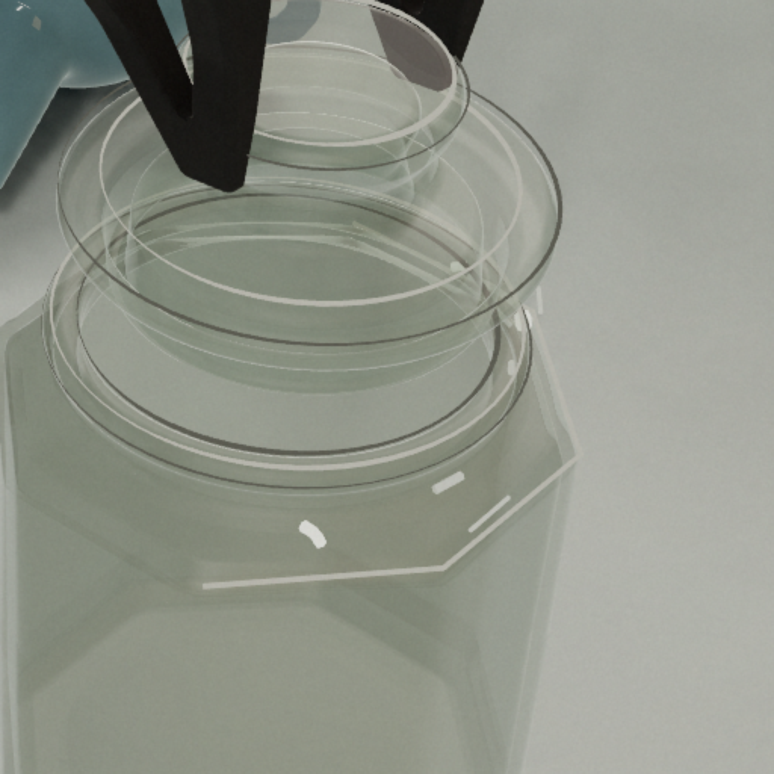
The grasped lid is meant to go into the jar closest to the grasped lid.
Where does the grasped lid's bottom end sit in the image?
(303, 273)

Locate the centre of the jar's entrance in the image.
(286, 315)

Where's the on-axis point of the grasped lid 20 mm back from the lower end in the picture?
(310, 191)

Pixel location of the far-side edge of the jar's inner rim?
(297, 194)

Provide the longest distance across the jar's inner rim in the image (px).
420

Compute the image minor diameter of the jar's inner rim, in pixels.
255

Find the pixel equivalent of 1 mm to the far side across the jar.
3.1

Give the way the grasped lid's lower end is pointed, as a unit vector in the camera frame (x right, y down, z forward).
[-0.09, 0.76, 0.64]

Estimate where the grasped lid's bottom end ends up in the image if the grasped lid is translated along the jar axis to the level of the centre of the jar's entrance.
(301, 291)

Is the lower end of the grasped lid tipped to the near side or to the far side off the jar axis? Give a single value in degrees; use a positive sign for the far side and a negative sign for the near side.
1

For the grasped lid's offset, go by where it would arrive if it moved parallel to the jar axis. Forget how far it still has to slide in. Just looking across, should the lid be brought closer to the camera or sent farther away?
closer

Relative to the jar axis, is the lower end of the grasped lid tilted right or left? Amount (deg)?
0°
